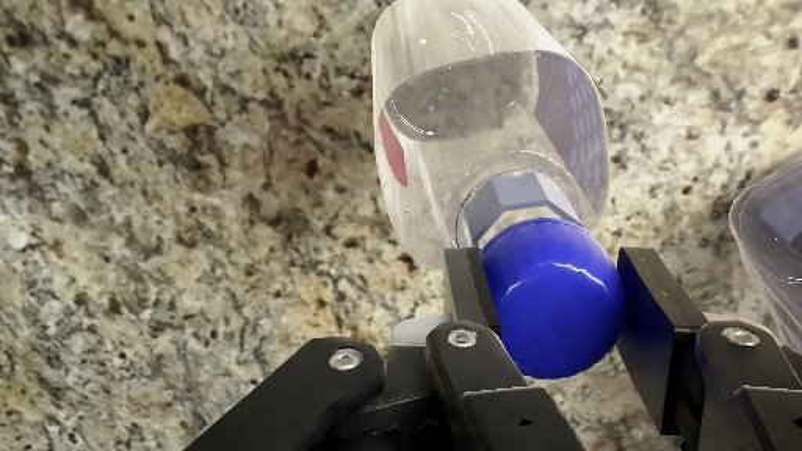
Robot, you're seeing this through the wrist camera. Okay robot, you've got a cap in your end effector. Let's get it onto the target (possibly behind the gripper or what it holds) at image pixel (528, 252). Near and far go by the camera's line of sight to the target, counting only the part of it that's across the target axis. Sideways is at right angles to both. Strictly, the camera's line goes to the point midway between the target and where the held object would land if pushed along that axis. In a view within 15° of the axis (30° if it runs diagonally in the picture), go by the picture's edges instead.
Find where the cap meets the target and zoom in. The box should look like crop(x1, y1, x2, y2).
crop(410, 170, 650, 410)
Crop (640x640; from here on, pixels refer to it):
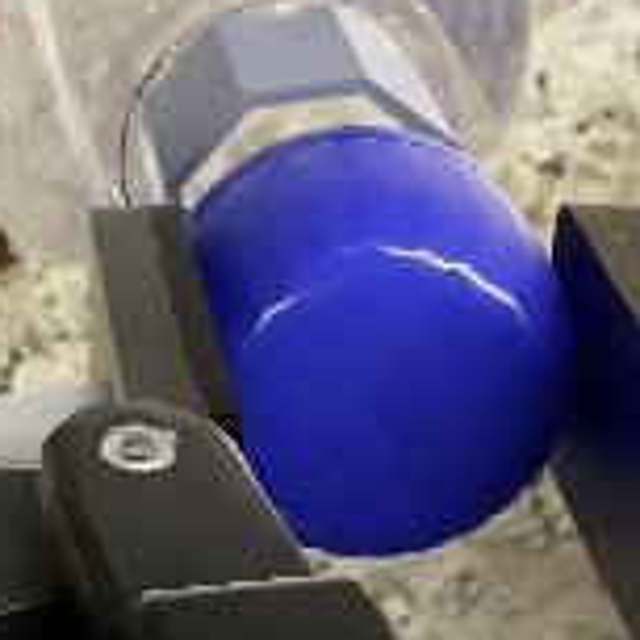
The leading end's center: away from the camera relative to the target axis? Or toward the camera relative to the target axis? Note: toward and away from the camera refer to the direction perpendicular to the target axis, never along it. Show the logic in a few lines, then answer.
Leading end at (340, 289), target at (315, 219)
Gap along the axis ≈ 3.3 mm
Pushed straight on, it lands at (332, 270)
Its miss has a component of 53.8 px away from the camera
Scale that way ≈ 10.27 px/mm
Offset = 53.8 / 10.27 = 5.2 mm
Final answer: away
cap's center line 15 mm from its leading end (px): (375, 378)
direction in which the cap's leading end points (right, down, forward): [-0.02, -0.40, 0.92]
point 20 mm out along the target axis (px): (363, 342)
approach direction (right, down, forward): [-0.04, -0.43, 0.90]
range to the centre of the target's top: 18.1 cm
